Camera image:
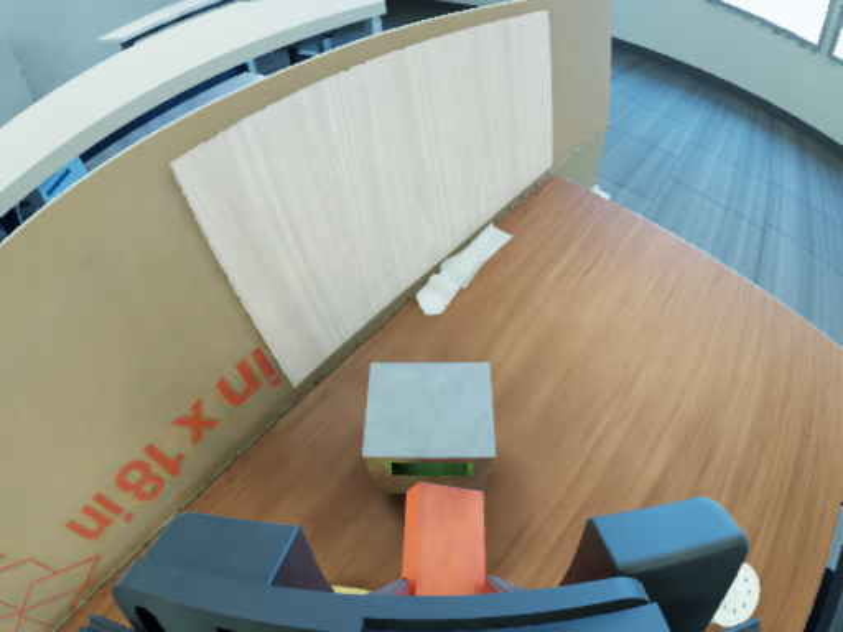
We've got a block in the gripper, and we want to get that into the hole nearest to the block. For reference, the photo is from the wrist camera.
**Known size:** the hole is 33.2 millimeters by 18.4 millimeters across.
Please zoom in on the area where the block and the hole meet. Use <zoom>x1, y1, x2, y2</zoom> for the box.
<zoom>360, 402, 590, 632</zoom>
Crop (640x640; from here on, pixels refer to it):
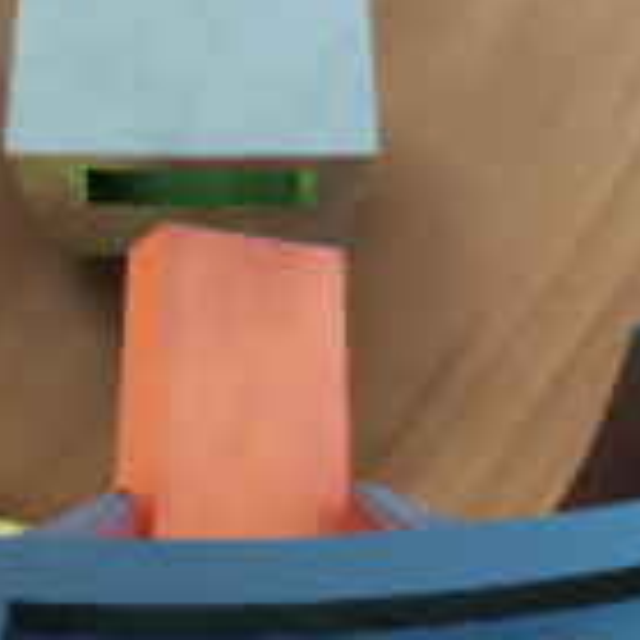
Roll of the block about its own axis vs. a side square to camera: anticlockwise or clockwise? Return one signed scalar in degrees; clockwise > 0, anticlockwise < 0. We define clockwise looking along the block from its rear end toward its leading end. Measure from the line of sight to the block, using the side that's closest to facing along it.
26.8
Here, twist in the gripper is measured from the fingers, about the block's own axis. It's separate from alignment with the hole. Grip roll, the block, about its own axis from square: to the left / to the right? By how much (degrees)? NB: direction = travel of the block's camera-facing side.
right, 27.8°
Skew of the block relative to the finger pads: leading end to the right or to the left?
right
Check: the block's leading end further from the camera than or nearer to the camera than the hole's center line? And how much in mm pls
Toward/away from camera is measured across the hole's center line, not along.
Can't tell exactly from this view: somewhere between 6 mm nearer and 5 mm further. I'd look again from closer, or from another side.
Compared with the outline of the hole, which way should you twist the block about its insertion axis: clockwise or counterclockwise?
Twist it counterclockwise.
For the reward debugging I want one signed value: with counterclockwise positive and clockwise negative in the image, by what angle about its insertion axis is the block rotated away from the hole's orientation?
-26.0°
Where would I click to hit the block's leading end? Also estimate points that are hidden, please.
[236, 250]
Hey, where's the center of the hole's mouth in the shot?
[192, 189]
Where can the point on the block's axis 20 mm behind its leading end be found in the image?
[234, 381]
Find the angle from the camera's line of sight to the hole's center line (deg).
73.3°
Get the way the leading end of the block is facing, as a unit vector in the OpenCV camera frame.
[0.03, -0.73, 0.68]
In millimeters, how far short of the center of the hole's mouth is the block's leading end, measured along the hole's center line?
9 mm
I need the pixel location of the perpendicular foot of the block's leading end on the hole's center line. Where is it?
[191, 250]
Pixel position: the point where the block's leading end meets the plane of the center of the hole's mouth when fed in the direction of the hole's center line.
[236, 189]
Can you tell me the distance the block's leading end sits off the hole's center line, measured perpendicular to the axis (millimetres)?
6 mm
